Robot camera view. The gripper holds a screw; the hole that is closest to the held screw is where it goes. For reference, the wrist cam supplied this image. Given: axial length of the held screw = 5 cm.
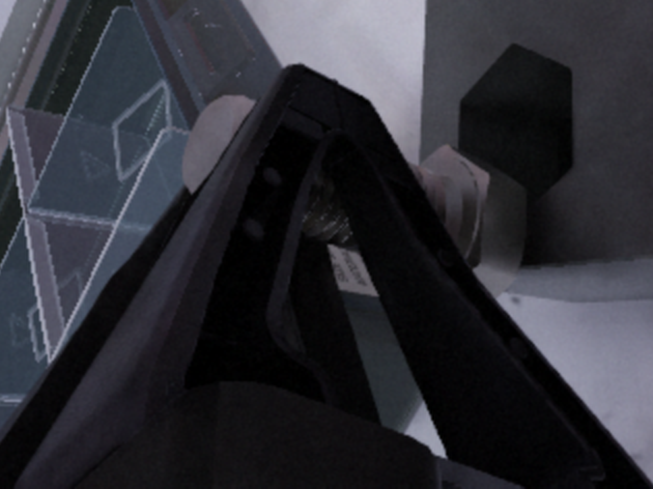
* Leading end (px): (475, 240)
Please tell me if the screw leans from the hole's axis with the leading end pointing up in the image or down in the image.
Down
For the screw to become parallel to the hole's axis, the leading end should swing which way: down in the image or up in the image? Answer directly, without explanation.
Up
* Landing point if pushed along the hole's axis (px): (487, 242)
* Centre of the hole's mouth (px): (511, 131)
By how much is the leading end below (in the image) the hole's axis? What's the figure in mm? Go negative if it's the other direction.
18
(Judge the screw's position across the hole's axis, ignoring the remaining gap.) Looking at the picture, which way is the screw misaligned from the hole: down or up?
Down
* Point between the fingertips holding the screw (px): (290, 137)
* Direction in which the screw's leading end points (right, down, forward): [0.78, 0.38, 0.49]
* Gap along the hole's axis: 3 mm
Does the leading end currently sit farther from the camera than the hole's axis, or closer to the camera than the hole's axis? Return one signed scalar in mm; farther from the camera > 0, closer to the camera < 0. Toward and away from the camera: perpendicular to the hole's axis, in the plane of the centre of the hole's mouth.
1
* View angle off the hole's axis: 49°
